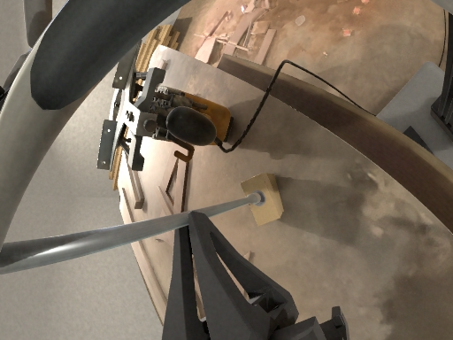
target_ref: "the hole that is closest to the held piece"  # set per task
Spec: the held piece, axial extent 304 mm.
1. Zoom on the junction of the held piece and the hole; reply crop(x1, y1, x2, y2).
crop(200, 140, 300, 240)
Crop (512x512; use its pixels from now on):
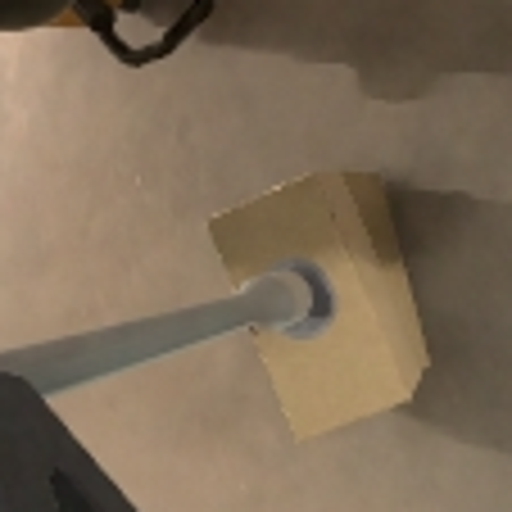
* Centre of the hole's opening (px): [298, 299]
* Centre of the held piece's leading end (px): [288, 296]
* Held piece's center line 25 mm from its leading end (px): [267, 300]
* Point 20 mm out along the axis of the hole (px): [285, 307]
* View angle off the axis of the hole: 12°
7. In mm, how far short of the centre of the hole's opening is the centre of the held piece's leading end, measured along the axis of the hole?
Unclear from nearly end-on: probably 0 to 27 mm. A side view would settle it.
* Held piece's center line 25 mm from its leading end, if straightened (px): [270, 307]
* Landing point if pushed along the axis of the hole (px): [300, 289]
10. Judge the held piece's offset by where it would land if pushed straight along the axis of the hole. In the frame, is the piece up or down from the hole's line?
It's up from the line in the frame.
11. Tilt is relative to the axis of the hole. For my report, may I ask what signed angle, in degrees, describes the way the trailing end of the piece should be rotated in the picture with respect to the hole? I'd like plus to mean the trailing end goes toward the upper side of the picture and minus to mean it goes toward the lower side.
-4°
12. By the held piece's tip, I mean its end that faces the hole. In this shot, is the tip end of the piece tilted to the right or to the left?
It's tilted to the right.
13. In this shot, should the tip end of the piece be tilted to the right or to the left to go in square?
It should be tilted to the left.
